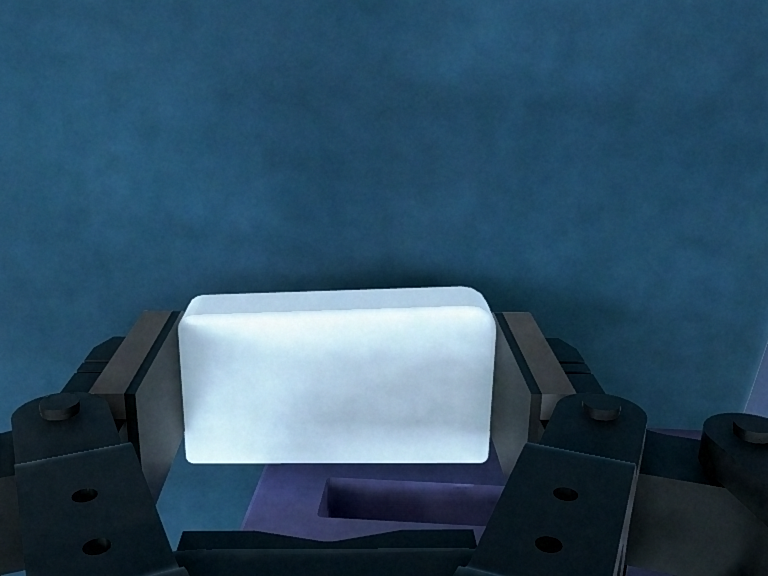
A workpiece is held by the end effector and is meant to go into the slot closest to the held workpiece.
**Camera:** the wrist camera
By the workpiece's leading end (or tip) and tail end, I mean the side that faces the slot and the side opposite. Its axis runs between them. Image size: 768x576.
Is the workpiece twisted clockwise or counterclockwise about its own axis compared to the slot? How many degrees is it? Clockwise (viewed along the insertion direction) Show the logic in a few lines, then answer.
Across its leading end, its midline runs from [191, 448] to [483, 448]
Matched to the slot, that would run from [195, 439] to [485, 458]
So it's rolled about 7° counterclockwise
=> Counterclockwise, 7°
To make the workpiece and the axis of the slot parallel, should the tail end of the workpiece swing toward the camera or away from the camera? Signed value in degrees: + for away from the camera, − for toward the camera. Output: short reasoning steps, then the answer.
Leading end at [338, 448]
30 mm back along its center line: [338, 302]
If it were straight, that would be at [334, 305]
The difference has a component of 3.3 px away from the camera
At about 2.23 px/mm, that's 3.3 / 2.23 = 1.5 mm
Its tail end leans asin(1.5 / 30) = 3° that way, so its leading end points toward the camera
=> -3
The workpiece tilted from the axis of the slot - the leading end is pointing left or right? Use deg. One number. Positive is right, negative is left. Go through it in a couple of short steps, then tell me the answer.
Leading end at [338, 448]
30 mm back along its center line: [338, 302]
If it were straight, that would be at [334, 305]
The difference has a component of 3.9 px right
At about 5.56 px/mm, that's 3.9 / 5.56 = 0.7 mm
Its tail end leans asin(0.7 / 30) = 1° that way, so its leading end points left
=> -1
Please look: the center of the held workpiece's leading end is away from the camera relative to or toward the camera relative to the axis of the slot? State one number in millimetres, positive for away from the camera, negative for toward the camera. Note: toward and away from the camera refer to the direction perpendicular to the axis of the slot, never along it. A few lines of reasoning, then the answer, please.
Leading end at [338, 448], slot at [469, 504]
Gap along the axis ≈ 9.3 mm
Pushed straight in, it lands at [339, 489]
Its miss has a component of 13.9 px away from the camera
Scale that way ≈ 3.13 px/mm
Offset = 13.9 / 3.13 = 4.4 mm
=> 4.4
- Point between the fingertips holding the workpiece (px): [338, 366]
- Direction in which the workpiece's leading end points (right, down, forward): [-0.02, 0.94, 0.33]
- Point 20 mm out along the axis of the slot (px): [473, 412]
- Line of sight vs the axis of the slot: 54°
